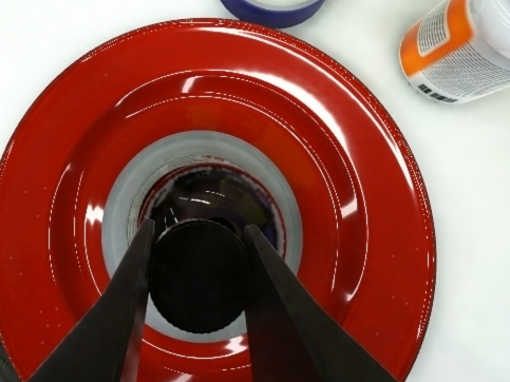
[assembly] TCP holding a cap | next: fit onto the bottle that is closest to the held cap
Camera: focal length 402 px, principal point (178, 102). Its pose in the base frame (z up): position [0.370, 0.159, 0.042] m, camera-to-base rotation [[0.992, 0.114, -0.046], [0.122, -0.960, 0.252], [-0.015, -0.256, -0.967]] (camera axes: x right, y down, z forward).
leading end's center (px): (195, 265)
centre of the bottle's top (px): (218, 245)
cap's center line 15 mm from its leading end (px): (199, 271)
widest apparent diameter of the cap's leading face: 98 px
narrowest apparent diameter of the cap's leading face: 92 px
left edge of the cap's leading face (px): (149, 265)
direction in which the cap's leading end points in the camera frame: [-0.03, 0.29, 0.96]
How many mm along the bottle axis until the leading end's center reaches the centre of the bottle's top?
Hard to tell when looking along the axis: probably 0 to 7 mm. A side view would help.
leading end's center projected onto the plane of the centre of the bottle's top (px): (195, 264)
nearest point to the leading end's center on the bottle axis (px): (219, 246)
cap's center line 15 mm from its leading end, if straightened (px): (196, 273)
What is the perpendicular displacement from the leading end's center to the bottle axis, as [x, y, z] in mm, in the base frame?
[6.6, 6.2, 0.0]
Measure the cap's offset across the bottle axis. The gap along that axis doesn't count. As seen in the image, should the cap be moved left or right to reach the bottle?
Right
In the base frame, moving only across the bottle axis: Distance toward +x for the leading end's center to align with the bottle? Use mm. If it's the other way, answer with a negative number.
6.6
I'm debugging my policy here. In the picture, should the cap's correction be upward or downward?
Upward
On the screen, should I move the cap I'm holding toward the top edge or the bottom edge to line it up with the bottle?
top
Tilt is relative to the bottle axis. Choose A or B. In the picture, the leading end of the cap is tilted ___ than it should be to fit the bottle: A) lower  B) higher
A
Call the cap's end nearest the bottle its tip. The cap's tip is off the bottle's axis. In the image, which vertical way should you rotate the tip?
Up
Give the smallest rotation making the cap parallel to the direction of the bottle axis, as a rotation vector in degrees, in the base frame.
[2, -2, 0]
